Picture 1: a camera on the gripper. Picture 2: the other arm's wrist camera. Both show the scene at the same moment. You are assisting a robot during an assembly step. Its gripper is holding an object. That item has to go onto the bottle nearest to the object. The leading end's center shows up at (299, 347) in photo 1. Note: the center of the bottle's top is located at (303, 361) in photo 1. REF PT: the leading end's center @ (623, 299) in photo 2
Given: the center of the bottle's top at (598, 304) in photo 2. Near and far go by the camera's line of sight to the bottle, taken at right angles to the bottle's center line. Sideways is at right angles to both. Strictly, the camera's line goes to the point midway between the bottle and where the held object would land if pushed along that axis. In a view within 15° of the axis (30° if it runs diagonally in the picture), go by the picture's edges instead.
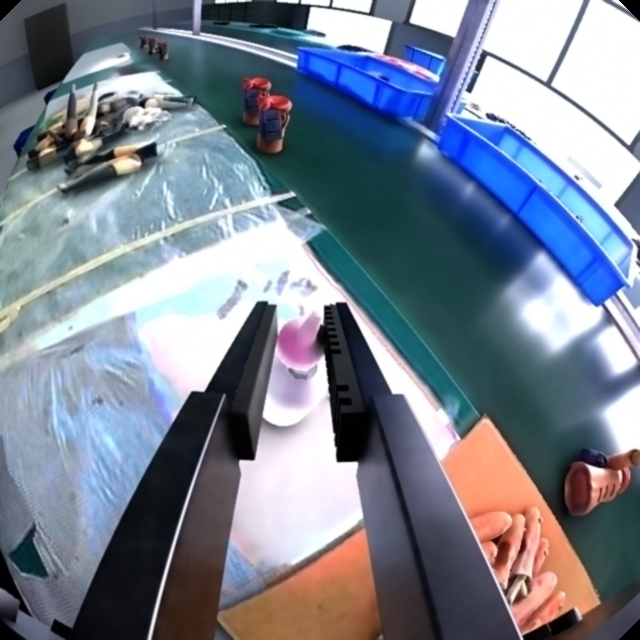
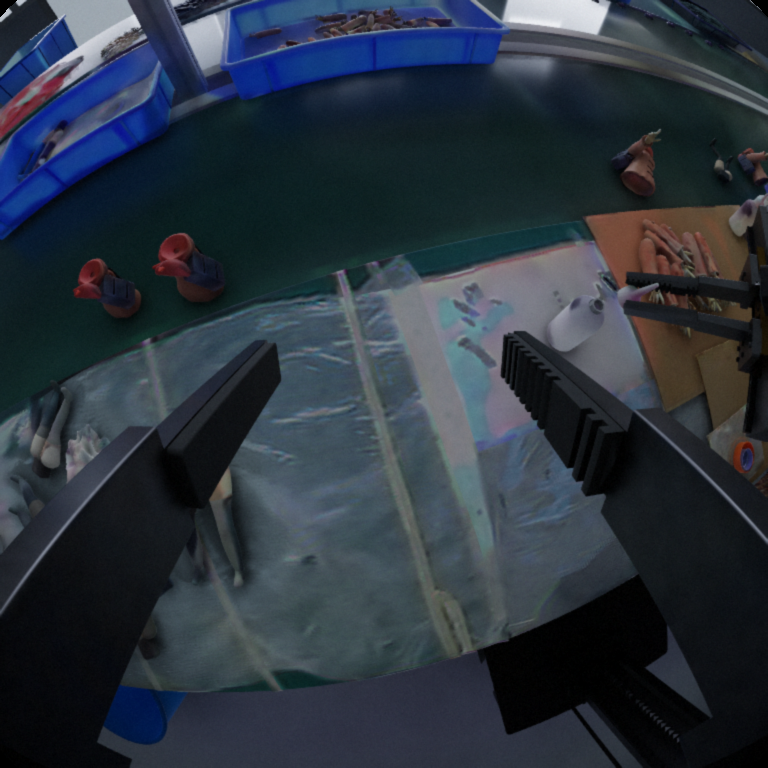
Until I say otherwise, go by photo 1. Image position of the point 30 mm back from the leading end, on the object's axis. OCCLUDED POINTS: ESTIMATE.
(313, 319)
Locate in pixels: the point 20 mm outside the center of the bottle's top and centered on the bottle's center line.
(308, 341)
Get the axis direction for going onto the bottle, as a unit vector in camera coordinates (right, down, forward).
[-0.16, 0.52, 0.84]
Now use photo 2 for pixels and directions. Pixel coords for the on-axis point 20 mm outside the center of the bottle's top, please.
(611, 295)
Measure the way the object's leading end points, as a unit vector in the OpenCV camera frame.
[-0.20, 0.12, 0.97]
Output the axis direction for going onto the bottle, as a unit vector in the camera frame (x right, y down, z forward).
[0.01, 0.17, 0.99]
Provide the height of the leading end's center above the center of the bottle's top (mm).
28 mm
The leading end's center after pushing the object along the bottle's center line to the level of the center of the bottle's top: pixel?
(605, 312)
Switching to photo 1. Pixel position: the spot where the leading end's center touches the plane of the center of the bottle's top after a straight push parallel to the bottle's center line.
(292, 375)
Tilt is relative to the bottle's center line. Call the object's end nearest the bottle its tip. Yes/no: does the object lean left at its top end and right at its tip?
no
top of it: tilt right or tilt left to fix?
left
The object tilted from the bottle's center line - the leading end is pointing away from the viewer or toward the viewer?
away
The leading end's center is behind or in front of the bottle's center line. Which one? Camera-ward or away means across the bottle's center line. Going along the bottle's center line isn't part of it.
in front
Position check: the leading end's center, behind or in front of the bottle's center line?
in front
